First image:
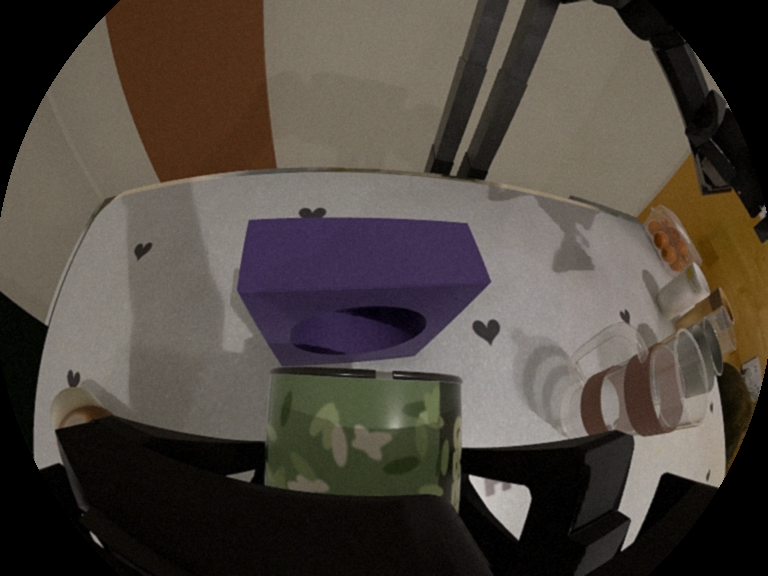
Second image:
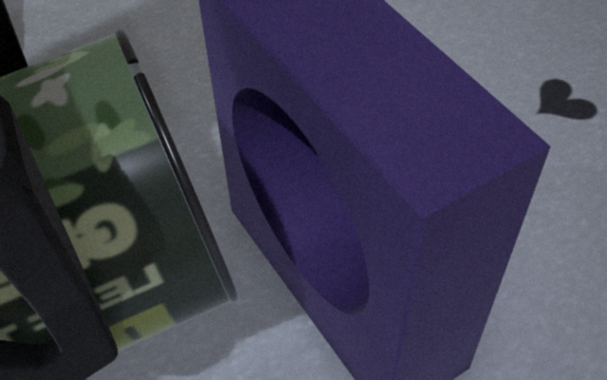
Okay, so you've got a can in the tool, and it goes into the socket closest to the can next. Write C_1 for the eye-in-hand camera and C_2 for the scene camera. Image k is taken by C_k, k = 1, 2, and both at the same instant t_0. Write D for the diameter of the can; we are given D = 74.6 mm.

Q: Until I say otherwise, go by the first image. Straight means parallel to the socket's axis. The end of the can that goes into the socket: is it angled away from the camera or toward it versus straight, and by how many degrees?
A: Toward the camera, 4.9°

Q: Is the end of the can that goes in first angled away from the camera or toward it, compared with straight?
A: toward

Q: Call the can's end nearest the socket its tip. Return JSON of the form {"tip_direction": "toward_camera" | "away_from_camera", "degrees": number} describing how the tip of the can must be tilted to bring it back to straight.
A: {"tip_direction": "away_from_camera", "degrees": 4.9}

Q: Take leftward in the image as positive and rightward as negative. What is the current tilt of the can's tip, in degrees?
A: -10.0°

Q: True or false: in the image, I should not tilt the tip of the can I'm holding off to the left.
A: False

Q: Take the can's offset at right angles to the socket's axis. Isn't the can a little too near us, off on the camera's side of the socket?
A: Yes

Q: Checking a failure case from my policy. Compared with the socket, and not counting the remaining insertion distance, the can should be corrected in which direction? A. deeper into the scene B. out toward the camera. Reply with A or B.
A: A
